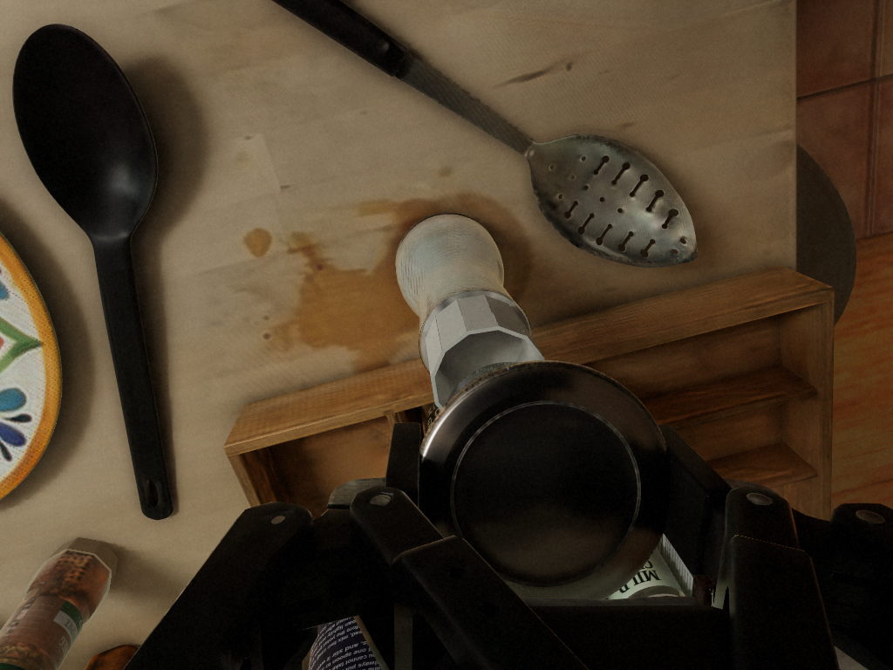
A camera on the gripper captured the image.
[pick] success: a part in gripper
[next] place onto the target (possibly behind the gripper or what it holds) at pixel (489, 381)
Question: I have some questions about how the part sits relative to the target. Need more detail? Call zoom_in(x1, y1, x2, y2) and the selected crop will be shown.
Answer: zoom_in(240, 200, 710, 670)
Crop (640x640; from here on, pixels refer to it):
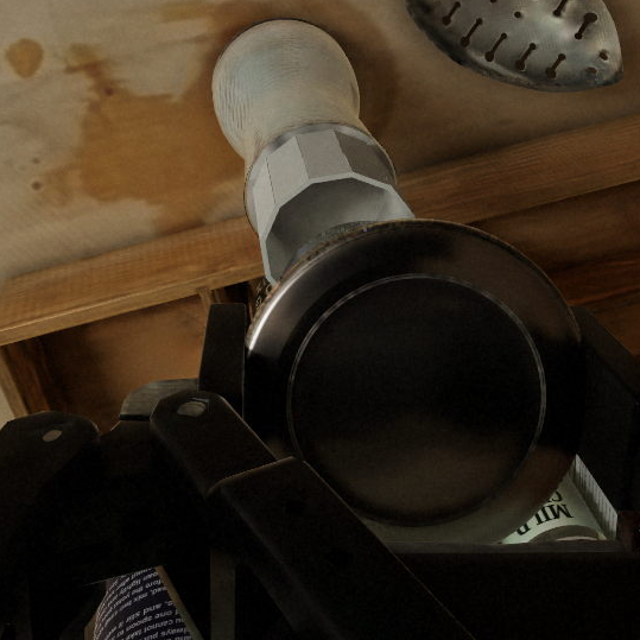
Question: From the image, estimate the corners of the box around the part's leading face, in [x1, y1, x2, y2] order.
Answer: [272, 220, 457, 402]
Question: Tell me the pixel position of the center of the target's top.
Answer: (339, 247)
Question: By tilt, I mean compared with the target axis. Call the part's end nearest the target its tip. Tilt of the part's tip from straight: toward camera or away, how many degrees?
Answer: Away, 16°
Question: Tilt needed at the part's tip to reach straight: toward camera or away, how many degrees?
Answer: Toward, 16°
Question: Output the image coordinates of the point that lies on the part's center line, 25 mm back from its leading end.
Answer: (382, 341)
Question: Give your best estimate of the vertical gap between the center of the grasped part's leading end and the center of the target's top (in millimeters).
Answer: 10.6
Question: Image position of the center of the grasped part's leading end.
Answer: (365, 312)
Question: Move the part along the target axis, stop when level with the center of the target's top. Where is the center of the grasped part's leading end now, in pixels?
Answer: (358, 292)
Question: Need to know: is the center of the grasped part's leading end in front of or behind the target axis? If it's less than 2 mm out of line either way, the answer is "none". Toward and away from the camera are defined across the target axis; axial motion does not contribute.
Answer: behind
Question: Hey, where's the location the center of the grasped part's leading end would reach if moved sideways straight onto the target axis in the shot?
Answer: (346, 265)
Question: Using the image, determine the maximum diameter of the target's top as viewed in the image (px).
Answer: 160
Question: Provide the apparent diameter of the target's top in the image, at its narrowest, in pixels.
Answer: 140
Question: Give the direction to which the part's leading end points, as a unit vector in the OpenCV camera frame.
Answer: [-0.04, -0.10, 0.99]
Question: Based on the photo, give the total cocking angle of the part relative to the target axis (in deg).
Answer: 16
